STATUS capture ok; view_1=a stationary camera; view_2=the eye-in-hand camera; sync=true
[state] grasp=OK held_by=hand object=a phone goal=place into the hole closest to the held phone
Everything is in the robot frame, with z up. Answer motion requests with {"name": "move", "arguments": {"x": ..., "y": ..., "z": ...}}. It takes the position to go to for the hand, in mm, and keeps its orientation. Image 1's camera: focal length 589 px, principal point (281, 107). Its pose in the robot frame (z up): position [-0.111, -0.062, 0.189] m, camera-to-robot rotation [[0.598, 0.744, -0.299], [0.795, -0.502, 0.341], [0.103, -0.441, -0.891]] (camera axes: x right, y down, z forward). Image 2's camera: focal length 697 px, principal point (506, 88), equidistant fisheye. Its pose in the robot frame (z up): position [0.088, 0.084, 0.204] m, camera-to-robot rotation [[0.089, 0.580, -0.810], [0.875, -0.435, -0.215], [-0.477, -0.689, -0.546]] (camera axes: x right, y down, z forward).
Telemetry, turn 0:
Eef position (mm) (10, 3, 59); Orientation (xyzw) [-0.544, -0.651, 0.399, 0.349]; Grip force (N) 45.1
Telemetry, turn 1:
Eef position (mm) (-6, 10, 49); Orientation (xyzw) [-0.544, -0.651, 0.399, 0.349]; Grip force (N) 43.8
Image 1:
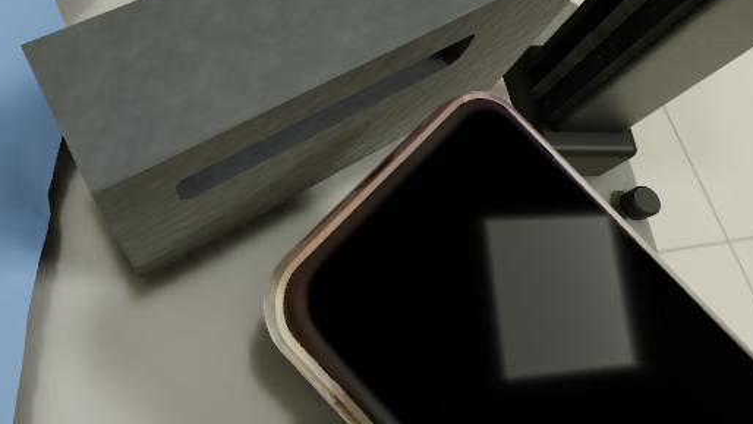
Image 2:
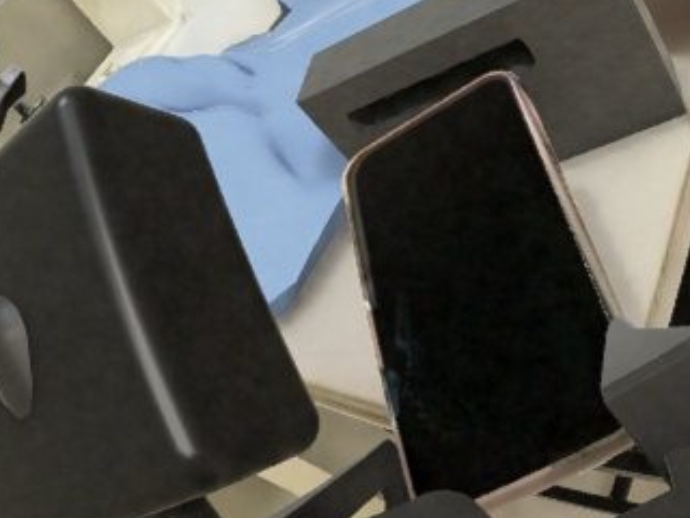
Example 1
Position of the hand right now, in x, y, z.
(-6, 10, 49)
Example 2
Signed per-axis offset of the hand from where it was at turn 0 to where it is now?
(-16, 7, -10)
